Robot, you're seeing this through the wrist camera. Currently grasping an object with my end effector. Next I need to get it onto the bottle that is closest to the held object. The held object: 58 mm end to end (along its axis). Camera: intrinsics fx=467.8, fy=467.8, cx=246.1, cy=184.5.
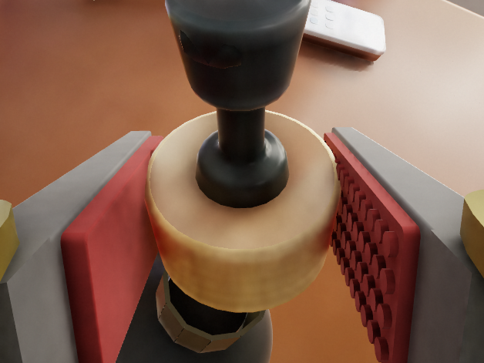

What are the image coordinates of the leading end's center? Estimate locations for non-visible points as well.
[243, 236]
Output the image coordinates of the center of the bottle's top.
[217, 283]
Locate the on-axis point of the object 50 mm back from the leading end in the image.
[239, 39]
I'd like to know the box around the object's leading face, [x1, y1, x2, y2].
[160, 174, 327, 315]
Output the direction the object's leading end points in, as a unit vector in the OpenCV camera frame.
[0.01, 0.64, 0.77]
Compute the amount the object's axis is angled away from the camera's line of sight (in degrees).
34°
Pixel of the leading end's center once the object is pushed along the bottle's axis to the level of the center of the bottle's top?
[211, 283]
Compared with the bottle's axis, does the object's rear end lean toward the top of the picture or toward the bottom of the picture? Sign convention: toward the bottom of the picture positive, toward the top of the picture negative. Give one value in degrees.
-10
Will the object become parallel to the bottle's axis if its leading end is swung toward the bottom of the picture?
no
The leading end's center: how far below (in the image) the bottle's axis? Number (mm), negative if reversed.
0.2
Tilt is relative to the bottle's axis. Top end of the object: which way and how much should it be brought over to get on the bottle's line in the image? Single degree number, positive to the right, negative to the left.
16°
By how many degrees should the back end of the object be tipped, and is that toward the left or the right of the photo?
16°, toward the right.
